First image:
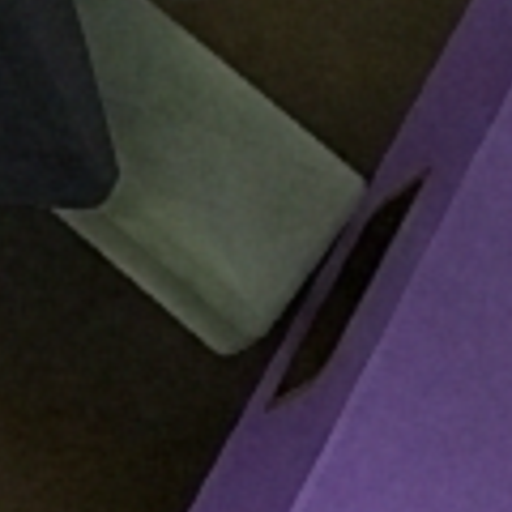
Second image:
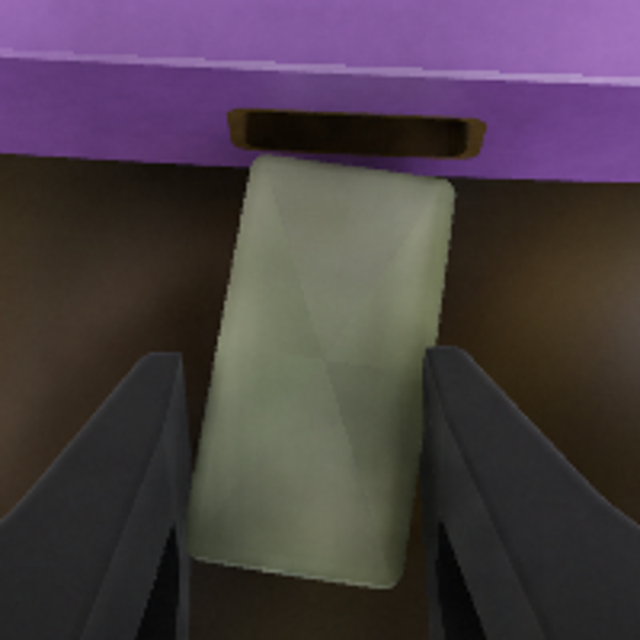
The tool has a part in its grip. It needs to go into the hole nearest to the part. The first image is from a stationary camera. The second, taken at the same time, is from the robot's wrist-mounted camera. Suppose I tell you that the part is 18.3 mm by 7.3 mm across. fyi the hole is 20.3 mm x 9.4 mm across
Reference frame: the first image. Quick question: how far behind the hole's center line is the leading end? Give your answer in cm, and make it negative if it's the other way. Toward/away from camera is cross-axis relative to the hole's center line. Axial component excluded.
0.20

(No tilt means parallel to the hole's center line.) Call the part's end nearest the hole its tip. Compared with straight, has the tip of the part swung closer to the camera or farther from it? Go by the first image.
closer

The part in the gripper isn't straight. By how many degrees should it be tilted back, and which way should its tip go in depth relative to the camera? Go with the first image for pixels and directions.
2°, tip away from the camera

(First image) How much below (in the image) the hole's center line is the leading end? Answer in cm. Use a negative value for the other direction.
0.12

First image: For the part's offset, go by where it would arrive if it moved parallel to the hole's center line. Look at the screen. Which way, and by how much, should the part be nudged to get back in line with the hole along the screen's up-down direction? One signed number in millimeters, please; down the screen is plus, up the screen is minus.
-1.2 mm

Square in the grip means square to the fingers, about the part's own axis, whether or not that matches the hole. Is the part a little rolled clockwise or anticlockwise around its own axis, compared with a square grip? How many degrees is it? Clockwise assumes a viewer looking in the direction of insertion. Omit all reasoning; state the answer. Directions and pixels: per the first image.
anticlockwise, 1°

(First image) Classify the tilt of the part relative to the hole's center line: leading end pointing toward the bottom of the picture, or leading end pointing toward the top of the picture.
down

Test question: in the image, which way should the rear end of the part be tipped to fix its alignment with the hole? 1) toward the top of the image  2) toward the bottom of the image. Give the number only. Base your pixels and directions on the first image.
2
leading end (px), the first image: [302, 274]
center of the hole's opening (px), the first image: [348, 288]
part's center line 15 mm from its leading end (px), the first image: [158, 152]
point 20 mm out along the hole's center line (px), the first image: [139, 142]
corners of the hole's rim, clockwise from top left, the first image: [371, 213], [427, 174], [321, 373], [267, 403]
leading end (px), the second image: [354, 176]
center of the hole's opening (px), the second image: [356, 134]
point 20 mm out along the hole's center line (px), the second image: [346, 353]
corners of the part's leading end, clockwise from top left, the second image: [252, 147], [458, 175], [451, 203], [256, 176]
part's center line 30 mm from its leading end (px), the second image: [301, 504]
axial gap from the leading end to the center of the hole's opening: 0.31 cm
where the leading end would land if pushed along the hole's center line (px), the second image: [355, 144]
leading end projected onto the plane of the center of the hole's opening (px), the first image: [334, 297]

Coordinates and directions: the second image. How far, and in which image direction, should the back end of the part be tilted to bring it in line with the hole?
6° to the right

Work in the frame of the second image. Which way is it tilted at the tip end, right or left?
right
